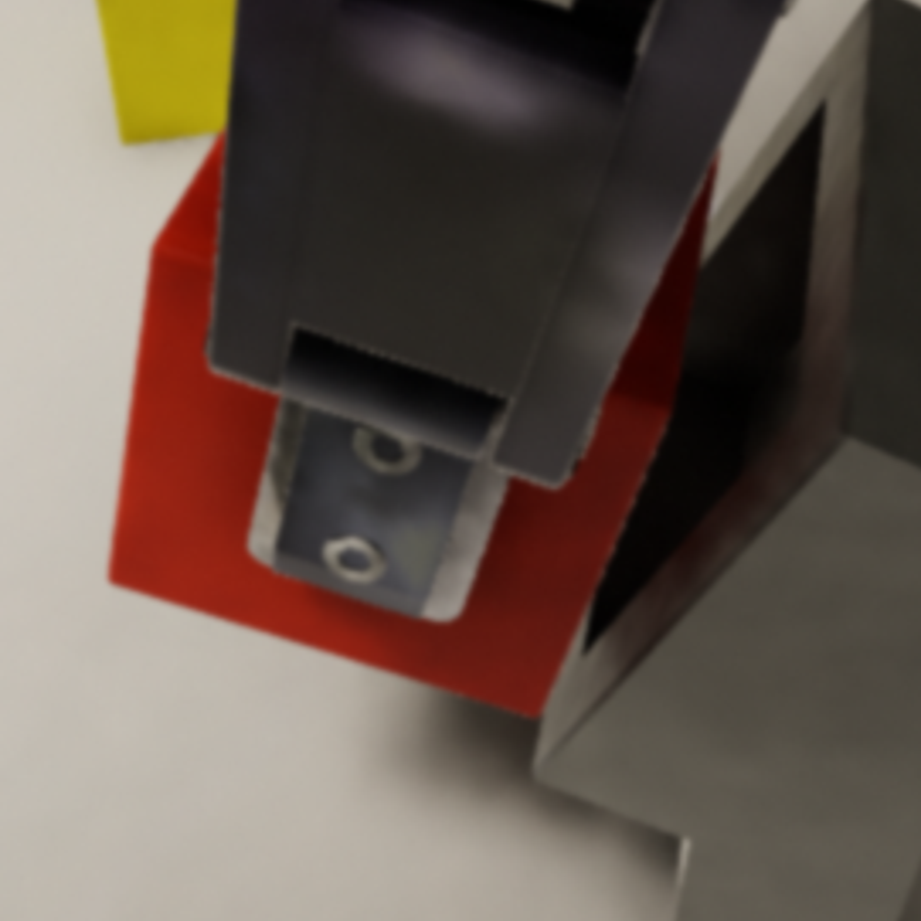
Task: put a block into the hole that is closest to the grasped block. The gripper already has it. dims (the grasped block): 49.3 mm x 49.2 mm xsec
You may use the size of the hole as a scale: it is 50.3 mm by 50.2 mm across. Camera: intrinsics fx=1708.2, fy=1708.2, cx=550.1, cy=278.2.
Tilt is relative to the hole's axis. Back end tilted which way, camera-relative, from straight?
Away from the camera.

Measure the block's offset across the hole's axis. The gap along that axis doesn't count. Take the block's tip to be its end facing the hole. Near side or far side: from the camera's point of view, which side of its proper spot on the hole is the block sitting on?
Near side

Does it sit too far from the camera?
No.

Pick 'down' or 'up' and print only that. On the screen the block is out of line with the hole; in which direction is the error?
down

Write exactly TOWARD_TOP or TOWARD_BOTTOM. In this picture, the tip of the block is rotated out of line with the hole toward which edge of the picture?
TOWARD_TOP
